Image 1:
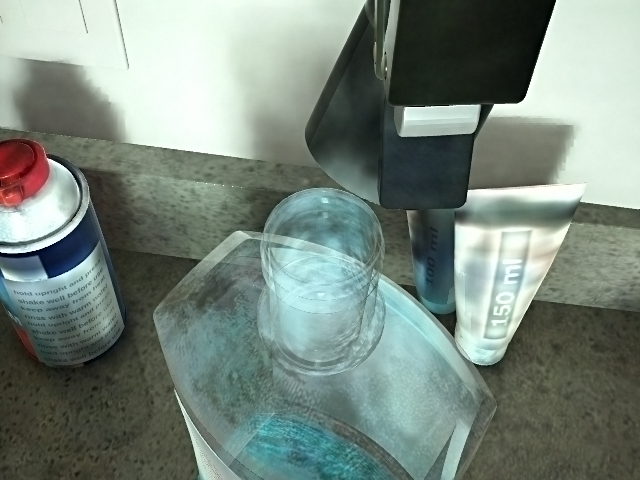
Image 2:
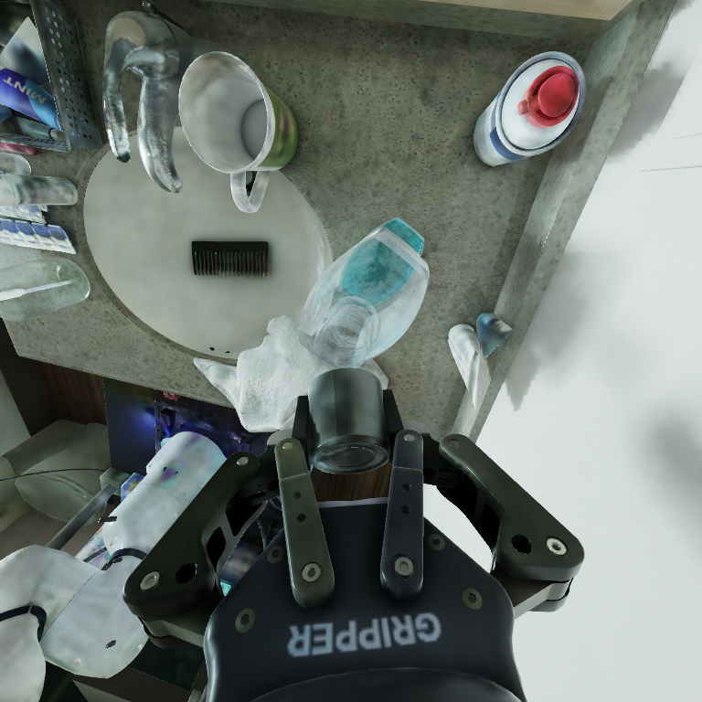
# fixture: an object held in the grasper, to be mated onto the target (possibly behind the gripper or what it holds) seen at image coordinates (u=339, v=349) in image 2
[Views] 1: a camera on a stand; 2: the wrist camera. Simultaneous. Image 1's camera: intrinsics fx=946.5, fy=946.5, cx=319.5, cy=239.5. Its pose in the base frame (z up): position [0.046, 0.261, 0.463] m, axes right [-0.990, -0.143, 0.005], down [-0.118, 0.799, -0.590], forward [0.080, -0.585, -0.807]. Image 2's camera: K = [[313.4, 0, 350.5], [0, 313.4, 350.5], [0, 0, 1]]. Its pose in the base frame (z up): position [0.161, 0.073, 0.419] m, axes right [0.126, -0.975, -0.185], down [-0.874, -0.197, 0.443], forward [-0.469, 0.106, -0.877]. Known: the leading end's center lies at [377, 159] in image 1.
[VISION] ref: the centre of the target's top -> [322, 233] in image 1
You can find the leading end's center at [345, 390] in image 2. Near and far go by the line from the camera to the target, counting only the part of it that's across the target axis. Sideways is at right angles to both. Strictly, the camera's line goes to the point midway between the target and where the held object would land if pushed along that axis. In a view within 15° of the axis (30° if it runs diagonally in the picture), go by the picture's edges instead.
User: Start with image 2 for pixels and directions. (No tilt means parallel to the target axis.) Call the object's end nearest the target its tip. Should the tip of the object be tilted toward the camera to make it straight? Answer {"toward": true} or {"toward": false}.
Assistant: {"toward": false}
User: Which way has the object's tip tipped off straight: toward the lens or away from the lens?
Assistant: Toward the lens, by 15°.
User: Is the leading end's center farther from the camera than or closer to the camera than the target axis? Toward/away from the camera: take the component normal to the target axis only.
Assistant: farther
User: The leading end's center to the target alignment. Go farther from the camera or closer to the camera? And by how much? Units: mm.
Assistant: 10.8 mm closer
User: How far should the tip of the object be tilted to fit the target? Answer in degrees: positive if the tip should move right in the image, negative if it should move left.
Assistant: +21°
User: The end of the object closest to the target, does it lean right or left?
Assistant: It leans left.
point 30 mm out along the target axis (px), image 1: [322, 164]
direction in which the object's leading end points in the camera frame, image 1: [-0.36, 0.73, 0.58]
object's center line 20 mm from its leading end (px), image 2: [347, 420]
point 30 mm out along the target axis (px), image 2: [328, 373]
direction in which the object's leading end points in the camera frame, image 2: [-0.08, -0.74, 0.67]
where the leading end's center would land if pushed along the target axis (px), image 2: [352, 370]
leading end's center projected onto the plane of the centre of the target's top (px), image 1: [372, 212]
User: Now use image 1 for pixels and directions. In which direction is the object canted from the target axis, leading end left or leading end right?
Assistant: left
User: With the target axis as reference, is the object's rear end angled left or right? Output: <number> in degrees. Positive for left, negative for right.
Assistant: -20
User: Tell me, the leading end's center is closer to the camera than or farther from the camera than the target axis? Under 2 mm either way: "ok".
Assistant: farther
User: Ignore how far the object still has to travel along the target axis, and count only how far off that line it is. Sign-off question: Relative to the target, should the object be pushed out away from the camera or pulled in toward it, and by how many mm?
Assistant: In toward the camera, 8.6 mm
